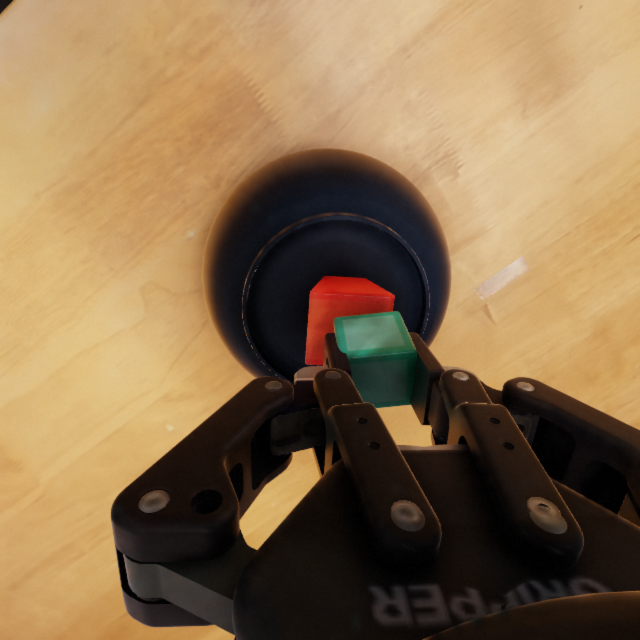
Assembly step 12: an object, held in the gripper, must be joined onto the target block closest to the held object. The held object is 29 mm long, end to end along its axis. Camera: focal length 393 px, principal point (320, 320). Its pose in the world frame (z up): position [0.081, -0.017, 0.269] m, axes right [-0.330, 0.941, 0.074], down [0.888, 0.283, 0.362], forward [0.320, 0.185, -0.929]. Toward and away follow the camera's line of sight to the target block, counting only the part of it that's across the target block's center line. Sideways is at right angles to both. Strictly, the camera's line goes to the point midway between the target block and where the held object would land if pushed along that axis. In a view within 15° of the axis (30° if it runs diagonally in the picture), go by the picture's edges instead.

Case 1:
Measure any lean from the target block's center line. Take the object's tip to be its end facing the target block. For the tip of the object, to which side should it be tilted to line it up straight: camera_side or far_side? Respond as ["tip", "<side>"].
["tip", "far_side"]
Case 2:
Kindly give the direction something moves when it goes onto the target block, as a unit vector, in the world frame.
[0.00, 0.00, -1.00]
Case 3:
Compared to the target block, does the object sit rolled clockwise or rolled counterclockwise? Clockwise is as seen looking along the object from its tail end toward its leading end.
counterclockwise
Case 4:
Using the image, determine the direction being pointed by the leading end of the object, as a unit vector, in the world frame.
[-0.17, -0.04, -0.98]
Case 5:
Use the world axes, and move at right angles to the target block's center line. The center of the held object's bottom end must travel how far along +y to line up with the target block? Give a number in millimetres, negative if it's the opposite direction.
-4.8
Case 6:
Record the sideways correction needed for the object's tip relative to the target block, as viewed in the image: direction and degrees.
Left, 5°
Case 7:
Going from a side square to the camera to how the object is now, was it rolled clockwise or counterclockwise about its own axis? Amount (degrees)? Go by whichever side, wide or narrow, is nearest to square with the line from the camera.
clockwise, 11°
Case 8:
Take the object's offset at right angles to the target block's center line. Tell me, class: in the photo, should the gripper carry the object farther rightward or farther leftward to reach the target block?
It should carry it farther leftward.
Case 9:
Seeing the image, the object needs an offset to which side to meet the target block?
The left
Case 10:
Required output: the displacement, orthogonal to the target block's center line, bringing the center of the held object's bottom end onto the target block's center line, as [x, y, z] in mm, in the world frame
[3.9, -4.8, 0.0]
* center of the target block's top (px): (349, 331)
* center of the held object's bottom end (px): (367, 339)
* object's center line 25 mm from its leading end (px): (376, 375)
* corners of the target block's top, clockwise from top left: (310, 291), (395, 295), (384, 368), (305, 365)
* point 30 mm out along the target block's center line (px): (359, 360)
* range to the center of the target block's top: 18.8 cm
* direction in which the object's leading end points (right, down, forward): [-0.05, -0.52, 0.85]
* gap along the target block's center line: 14.5 mm
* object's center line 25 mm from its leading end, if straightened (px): (379, 366)
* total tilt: 10°
